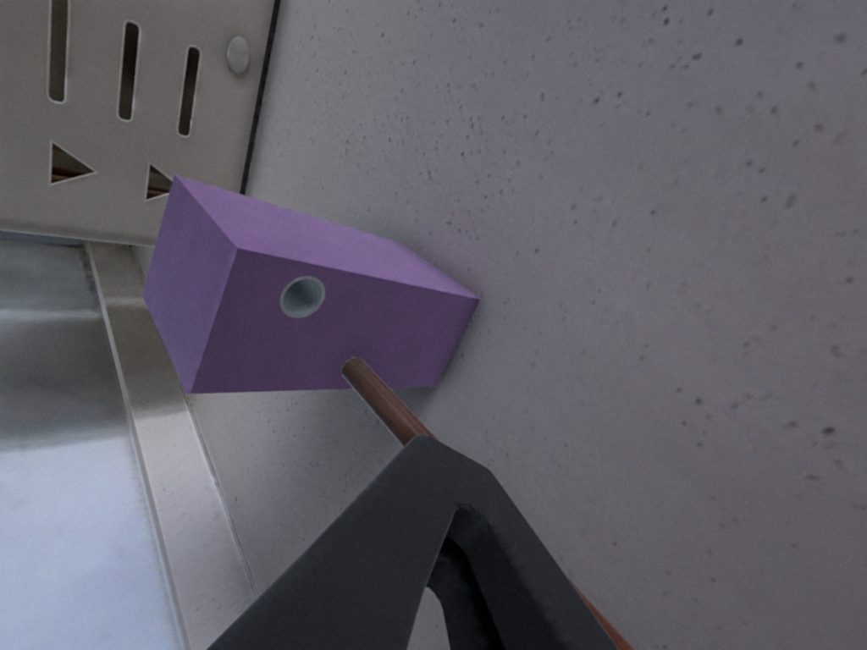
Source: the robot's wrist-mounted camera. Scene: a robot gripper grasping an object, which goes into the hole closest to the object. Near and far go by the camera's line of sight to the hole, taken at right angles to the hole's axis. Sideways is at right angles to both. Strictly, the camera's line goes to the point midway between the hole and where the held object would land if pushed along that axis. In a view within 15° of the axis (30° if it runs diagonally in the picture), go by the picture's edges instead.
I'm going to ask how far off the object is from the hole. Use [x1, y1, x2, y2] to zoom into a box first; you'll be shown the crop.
[200, 230, 430, 460]
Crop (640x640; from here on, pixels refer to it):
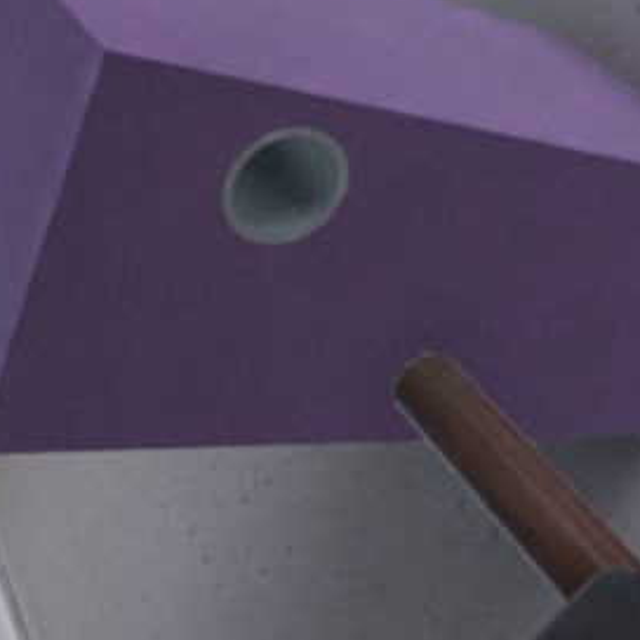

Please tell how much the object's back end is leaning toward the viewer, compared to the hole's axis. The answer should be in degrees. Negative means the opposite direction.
-14

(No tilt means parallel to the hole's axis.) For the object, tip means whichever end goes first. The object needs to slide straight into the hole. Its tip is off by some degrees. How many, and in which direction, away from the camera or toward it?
14 degrees, toward the camera.

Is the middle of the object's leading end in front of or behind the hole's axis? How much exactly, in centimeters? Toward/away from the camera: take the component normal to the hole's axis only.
0.22 cm behind

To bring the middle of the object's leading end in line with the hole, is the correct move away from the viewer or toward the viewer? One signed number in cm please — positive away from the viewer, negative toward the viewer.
-0.22

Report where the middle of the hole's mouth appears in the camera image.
[287, 186]

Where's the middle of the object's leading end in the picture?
[416, 372]

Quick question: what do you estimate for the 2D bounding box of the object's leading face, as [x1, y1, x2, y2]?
[386, 345, 445, 399]

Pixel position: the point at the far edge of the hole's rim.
[316, 219]

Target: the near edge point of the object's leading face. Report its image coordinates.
[404, 360]

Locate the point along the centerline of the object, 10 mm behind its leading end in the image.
[507, 474]

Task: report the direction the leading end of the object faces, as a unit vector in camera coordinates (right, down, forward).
[-0.67, -0.63, 0.40]

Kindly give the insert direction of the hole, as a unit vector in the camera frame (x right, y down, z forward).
[-0.61, -0.51, 0.61]

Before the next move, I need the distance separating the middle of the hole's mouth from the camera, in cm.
10.0 cm

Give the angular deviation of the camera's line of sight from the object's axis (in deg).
62

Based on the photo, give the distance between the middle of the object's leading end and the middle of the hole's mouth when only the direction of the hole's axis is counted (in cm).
2.14

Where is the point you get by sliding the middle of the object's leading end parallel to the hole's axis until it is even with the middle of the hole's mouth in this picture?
[282, 220]
